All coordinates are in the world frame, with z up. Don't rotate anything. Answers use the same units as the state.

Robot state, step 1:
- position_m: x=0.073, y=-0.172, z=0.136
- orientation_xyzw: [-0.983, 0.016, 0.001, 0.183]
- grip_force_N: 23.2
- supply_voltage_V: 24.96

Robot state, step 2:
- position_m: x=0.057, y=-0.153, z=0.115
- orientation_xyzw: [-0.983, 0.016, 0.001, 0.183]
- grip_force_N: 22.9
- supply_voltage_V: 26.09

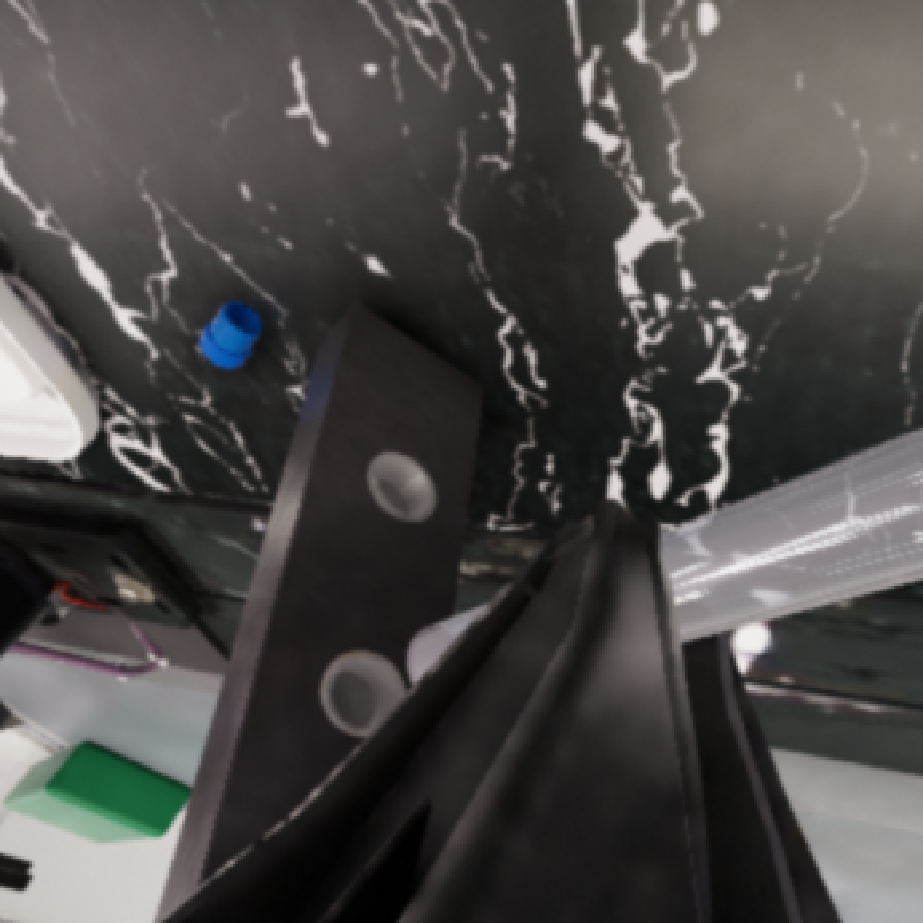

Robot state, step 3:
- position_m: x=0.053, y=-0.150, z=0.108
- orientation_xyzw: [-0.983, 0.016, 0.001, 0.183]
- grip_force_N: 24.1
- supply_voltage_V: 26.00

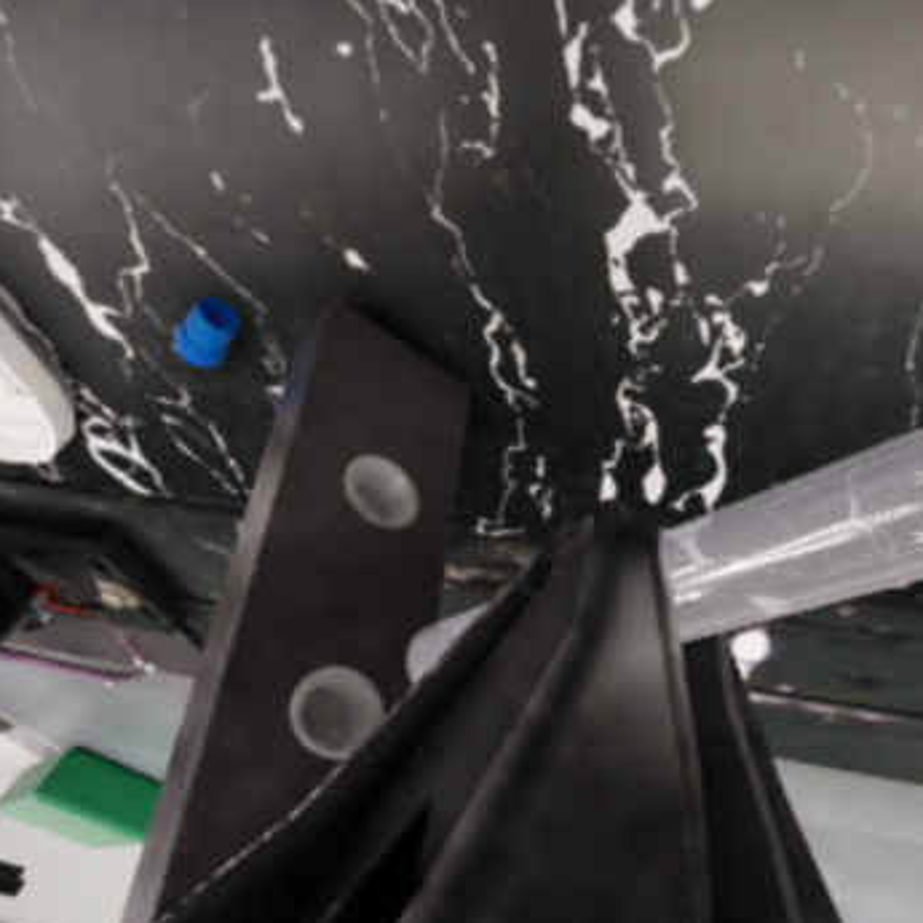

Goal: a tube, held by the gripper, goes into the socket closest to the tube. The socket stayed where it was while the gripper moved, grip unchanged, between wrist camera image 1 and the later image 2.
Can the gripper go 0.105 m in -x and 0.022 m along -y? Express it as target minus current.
x=-0.105, y=-0.022, z=0.000

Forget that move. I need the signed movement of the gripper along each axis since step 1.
x=-0.020, y=0.022, z=-0.028
